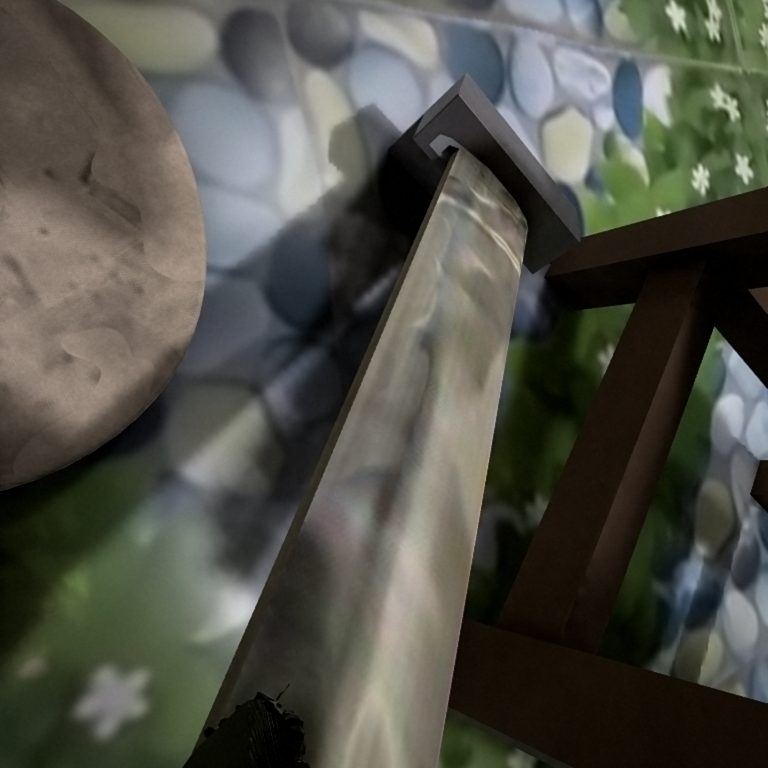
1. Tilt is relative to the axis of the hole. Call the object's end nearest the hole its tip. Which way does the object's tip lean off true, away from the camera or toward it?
Toward

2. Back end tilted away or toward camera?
away

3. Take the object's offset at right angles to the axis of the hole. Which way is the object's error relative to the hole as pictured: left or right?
Right

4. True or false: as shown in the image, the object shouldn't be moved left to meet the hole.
False

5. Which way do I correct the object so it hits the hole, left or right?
left

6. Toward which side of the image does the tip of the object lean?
Right

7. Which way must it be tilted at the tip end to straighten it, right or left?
left
